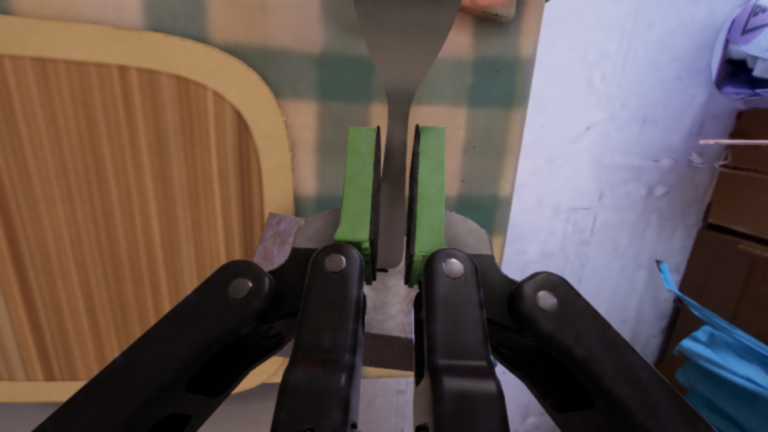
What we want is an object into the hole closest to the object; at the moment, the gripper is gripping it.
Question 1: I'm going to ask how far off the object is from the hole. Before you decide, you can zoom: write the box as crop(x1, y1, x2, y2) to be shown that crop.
crop(330, 190, 440, 300)
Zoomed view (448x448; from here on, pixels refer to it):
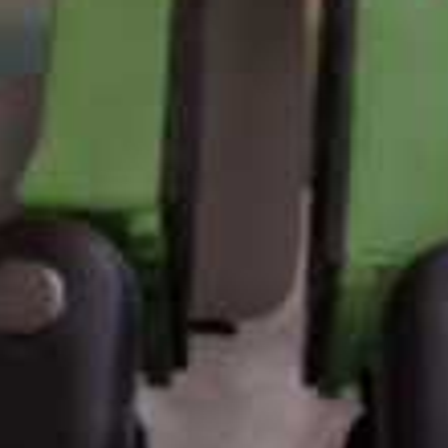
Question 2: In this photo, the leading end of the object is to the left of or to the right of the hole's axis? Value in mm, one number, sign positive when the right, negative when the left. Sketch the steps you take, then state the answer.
Leading end at (229, 319), hole at (177, 322)
Gap along the axis ≈ 3.2 mm
Pushed straight in, it lands at (223, 333)
Its miss has a component of 45.9 px to the right
Scale that way ≈ 7.61 px/mm
Offset = 45.9 / 7.61 = 6.0 mm
So: 6.0
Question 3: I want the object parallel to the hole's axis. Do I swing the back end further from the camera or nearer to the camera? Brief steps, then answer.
If it were straight, the object would be seen about 36° from end-on
It's seen about 24° from end-on
Its back end leans 36 - 24 = 12° nearer to the camera, so its leading end points further from the camera
So: further
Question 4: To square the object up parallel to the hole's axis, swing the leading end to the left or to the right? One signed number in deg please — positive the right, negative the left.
-8
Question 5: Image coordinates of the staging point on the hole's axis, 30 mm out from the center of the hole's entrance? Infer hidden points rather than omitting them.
(234, 181)
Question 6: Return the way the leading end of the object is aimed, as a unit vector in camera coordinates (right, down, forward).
[-0.03, 0.55, 0.84]
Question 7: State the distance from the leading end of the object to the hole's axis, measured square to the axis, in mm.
6.2
